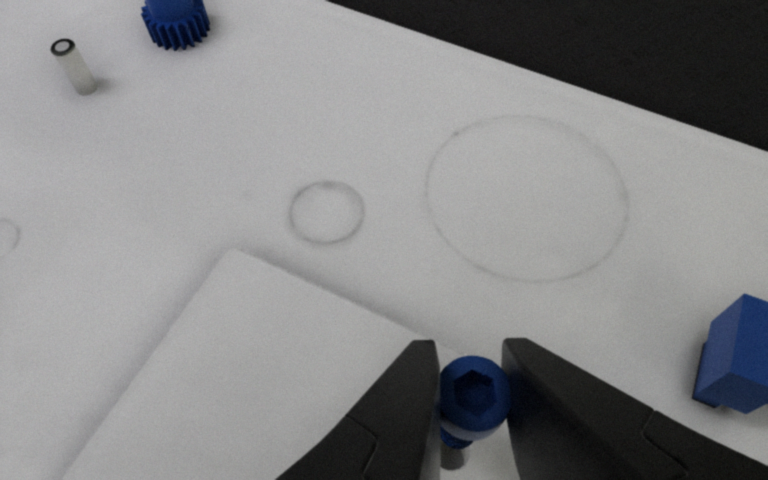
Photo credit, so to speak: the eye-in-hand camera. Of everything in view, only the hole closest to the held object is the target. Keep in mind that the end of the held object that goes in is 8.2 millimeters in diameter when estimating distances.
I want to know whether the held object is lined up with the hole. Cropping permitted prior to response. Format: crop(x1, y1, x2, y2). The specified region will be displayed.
crop(400, 360, 520, 480)
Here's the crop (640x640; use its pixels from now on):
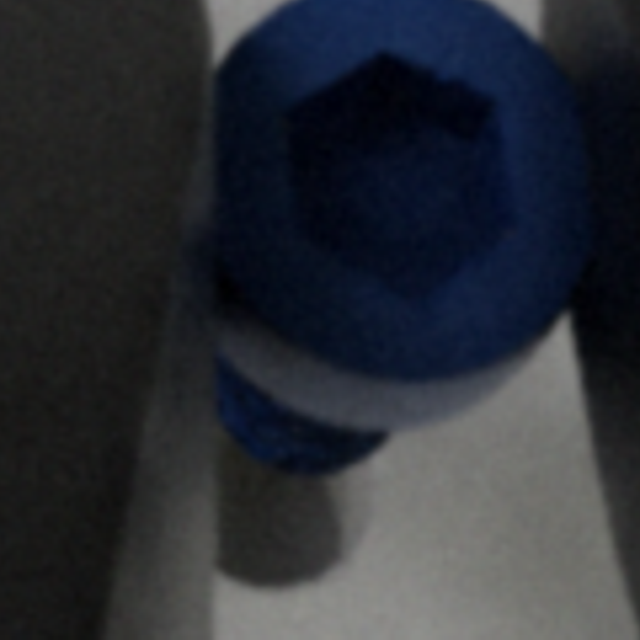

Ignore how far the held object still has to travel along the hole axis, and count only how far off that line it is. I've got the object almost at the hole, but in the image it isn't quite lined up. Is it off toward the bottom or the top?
top

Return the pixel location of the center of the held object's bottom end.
(303, 364)

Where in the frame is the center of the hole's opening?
(268, 475)

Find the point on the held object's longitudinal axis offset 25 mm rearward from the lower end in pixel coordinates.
(387, 194)

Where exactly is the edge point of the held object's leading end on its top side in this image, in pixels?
(297, 256)

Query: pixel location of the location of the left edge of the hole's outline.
(163, 475)

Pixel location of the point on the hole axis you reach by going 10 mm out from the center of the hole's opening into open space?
(289, 424)

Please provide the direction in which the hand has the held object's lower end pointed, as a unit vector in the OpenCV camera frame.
[0.00, 0.48, 0.87]

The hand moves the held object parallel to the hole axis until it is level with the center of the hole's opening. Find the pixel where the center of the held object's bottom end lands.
(267, 458)

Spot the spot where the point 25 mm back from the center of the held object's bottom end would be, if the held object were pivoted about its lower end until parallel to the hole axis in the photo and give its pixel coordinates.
(375, 181)

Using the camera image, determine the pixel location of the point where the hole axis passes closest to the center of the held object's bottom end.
(305, 383)

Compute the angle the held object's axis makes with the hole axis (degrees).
1.2°
